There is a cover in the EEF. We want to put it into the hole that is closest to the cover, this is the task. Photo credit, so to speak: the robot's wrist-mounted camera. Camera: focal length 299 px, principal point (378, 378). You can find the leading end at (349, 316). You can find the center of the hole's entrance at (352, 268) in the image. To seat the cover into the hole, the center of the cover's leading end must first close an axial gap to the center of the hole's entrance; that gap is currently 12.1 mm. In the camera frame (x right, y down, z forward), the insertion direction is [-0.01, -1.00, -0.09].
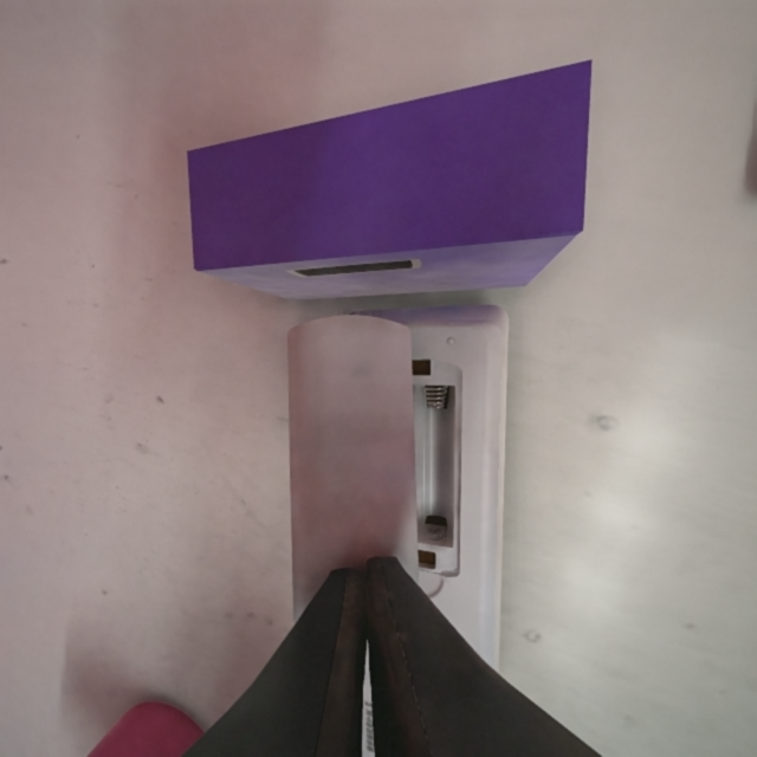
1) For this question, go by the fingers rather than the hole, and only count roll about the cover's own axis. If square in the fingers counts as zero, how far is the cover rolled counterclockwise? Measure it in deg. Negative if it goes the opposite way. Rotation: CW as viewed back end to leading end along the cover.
0
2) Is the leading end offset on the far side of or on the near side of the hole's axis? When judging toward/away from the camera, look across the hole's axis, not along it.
near side
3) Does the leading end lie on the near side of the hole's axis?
yes
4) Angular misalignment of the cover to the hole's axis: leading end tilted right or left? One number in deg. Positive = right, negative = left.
-1
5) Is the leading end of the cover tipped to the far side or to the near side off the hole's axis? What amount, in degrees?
6° to the far side
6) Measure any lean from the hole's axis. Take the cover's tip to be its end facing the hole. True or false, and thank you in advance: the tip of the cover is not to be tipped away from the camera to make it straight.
True
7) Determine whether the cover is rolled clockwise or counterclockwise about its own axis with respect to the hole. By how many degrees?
19° clockwise
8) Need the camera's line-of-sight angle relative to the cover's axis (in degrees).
77
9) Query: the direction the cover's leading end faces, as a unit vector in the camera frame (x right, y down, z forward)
[-0.03, -1.00, 0.02]
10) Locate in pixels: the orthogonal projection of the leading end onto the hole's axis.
(353, 321)
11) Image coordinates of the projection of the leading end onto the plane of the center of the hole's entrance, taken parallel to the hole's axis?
(348, 255)
